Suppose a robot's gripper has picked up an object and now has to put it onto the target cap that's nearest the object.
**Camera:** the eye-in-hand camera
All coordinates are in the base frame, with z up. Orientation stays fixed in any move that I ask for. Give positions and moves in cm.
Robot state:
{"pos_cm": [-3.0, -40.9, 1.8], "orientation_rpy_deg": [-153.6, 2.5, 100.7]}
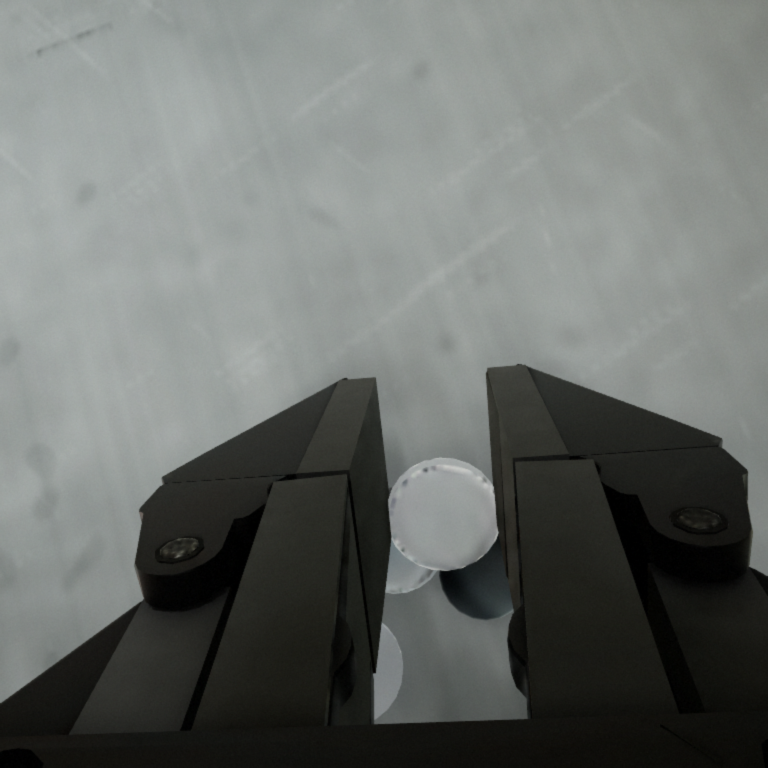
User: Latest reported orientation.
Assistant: [-153.6, 2.5, 100.7]
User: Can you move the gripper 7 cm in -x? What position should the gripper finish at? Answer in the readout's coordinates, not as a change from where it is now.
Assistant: [-10.0, -40.9, 1.8]
